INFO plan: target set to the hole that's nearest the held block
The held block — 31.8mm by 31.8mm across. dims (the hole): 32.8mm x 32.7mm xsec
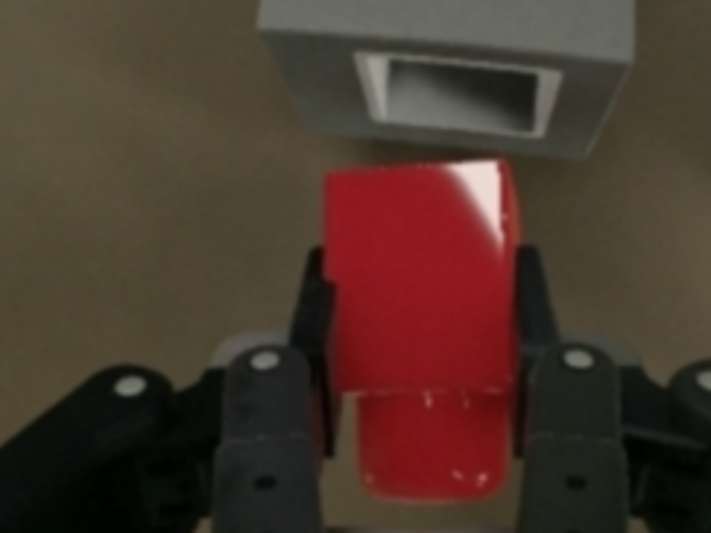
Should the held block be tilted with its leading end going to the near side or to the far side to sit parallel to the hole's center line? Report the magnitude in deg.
near side, 2°
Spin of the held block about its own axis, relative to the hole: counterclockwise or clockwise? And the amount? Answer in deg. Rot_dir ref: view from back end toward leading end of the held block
counterclockwise, 8°
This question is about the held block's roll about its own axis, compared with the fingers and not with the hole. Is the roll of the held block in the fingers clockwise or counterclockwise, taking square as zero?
counterclockwise
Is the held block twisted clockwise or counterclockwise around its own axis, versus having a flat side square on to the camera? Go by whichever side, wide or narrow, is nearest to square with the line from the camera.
counterclockwise
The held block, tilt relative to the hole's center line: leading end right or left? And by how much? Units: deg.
left, 8°
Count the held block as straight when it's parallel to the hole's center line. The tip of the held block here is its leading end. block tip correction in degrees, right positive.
8
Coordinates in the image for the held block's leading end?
(428, 189)
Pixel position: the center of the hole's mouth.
(457, 98)
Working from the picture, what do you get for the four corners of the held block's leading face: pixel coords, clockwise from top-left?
(322, 171), (506, 157), (518, 206), (365, 215)
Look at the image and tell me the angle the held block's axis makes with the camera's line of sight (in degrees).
74°
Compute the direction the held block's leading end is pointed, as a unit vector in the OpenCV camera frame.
[0.00, -0.99, 0.16]
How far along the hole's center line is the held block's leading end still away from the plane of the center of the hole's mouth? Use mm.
19.7 mm
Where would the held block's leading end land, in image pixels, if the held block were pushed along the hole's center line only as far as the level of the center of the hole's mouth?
(439, 92)
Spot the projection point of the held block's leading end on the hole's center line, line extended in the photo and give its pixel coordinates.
(447, 194)
